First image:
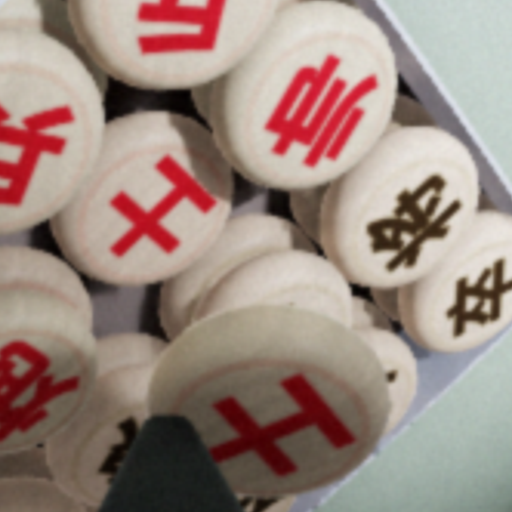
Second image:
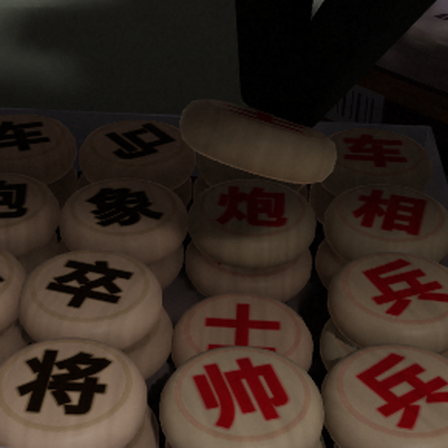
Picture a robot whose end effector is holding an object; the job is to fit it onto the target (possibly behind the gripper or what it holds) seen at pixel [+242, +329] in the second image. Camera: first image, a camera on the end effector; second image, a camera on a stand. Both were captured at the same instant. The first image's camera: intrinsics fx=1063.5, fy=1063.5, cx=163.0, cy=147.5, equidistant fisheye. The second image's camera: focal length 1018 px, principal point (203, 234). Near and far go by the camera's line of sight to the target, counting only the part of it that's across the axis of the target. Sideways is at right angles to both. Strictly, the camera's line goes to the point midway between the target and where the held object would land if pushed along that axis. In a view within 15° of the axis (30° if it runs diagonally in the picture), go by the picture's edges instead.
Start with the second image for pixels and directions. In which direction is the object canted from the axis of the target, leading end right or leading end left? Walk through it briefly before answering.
Leading end at (250, 163)
10 mm back along its center line: (268, 106)
If it were straight, that would be at (253, 110)
The difference has a component of 14.6 px right
At about 6.12 px/mm, that's 14.6 / 6.12 = 2.4 mm
Its tail end leans asin(2.4 / 10) = 14° that way, so its leading end points left
Answer: left

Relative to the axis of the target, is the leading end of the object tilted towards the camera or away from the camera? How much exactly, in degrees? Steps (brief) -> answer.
If it were straight, the object would be seen about 60° from end-on
It's seen about 83° from end-on
Its tail end leans 83 - 60 = 23° away from the camera, so its leading end points towards the camera
Answer: towards, 23°
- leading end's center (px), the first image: (267, 380)
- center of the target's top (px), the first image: (153, 215)
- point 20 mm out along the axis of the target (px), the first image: (213, 300)
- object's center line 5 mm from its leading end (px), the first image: (268, 412)
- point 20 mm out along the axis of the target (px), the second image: (247, 240)
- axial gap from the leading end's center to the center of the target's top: 35.3 mm
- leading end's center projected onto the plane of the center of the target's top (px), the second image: (242, 328)
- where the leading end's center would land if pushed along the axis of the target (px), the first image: (152, 217)
